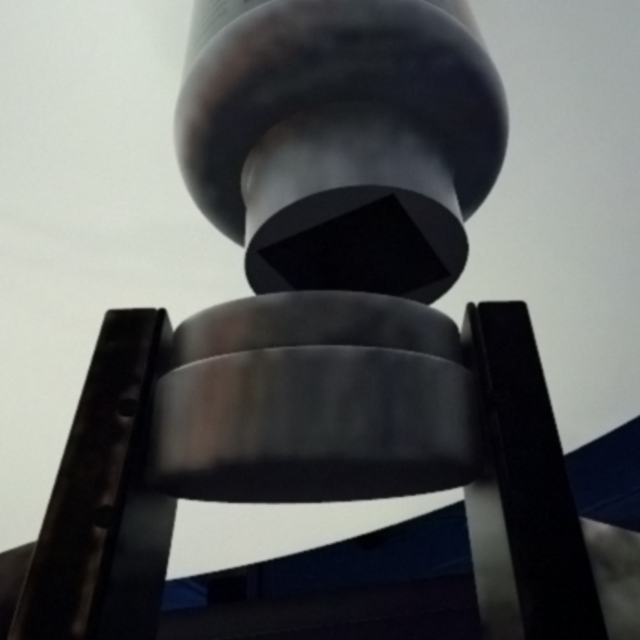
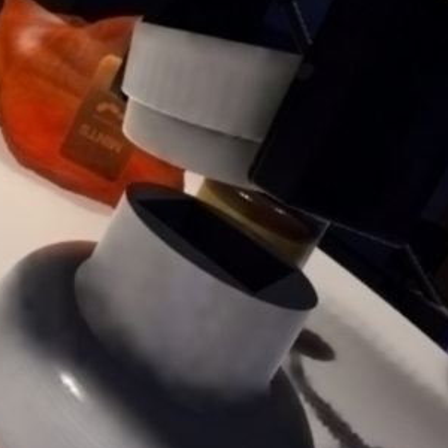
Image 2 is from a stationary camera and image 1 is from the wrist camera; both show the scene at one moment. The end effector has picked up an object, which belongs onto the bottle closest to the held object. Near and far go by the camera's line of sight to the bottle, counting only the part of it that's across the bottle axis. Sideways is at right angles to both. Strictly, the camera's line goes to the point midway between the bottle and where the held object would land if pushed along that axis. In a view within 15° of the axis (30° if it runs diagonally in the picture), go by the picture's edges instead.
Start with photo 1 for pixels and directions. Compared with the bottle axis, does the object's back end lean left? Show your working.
Leading end at [318, 343]
10 mm back along its center line: [318, 424]
If it were straight, that would be at [322, 416]
The difference has a component of 5.4 px left
At about 8.37 px/mm, that's 5.4 / 8.37 = 0.6 mm
Its back end leans asin(0.6 / 10) = 3° that way, so its leading end points right
Answer: Yes
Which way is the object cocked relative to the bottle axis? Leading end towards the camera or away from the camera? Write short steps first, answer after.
If it were straight, the object would be seen about 58° from end-on
It's seen about 72° from end-on
Its back end leans 72 - 58 = 14° away from the camera, so its leading end points towards the camera
Answer: Towards
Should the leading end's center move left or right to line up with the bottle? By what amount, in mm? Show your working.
Leading end at [318, 343], bottle at [358, 264]
Gap along the axis ≈ 12.3 mm
Pushed straight on, it lands at [314, 269]
Its miss has a component of 43.5 px left
Scale that way ≈ 7.05 px/mm
Offset = 43.5 / 7.05 = 6.2 mm
Answer: Right, 6.2 mm
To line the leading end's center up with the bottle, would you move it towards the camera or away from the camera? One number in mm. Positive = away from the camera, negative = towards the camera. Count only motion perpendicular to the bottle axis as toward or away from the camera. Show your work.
Photo 1: leading end at [318, 343], bottle at [358, 264]
Photo 2: leading end at [231, 150], bottle at [218, 235]
Let g be the gap along the axis, d the offset away from photo 1's camera, and s the offset to the right in photo 1
s ≈ -6.2 mm
In photo 1 it looks 9.5 mm out along the axis: 0.78 g + 0.62 d + 0.03 s = 9.5
In photo 2 it looks 12.9 mm out along the axis: 0.96 g - 0.21 d - 0.19 s = 12.9
Solving: g = 12.3 mm, d = 0.2 mm
Answer: -0.2
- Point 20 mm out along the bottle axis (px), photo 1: [372, 393]
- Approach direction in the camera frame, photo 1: [-0.11, -0.71, 0.69]
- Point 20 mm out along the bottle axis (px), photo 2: [281, 121]
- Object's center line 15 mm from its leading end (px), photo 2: [255, 59]
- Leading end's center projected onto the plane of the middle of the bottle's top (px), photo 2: [196, 214]
